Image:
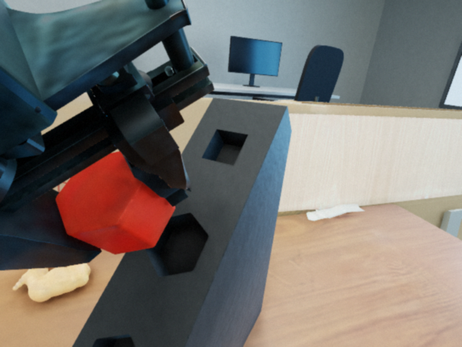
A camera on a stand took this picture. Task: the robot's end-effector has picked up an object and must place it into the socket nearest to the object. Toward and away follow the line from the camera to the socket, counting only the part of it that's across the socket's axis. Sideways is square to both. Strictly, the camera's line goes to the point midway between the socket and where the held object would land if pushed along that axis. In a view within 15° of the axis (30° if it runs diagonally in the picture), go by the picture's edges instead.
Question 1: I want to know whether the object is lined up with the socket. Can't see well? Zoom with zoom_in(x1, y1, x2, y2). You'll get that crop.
zoom_in(80, 110, 290, 320)
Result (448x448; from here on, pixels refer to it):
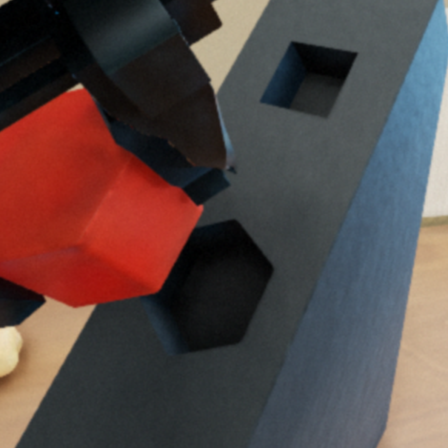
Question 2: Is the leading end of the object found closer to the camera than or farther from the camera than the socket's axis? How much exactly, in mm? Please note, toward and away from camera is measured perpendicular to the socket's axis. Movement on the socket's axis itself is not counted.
3.9 mm farther
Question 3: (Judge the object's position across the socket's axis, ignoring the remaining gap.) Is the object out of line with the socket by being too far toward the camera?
No
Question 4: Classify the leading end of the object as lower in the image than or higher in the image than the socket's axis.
higher
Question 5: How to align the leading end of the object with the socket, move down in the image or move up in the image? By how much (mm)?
0.9 mm down
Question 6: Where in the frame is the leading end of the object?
(122, 226)
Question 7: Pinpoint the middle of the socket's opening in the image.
(204, 283)
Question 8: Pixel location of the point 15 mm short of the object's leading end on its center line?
(79, 195)
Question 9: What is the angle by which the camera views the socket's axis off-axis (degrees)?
32.3
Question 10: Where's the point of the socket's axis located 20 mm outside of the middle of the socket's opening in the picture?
(162, 257)
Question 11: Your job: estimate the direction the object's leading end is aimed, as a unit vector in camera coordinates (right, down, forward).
[0.22, 0.50, 0.84]
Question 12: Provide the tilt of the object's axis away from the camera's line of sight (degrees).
38.4
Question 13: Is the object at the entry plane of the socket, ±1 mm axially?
no
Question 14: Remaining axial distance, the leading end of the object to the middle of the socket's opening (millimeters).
31.8 mm
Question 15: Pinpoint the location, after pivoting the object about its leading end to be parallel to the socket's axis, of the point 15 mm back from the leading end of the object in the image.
(75, 196)
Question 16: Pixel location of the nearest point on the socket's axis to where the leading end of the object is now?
(132, 238)
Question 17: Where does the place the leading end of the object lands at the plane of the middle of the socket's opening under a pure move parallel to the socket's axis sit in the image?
(195, 273)
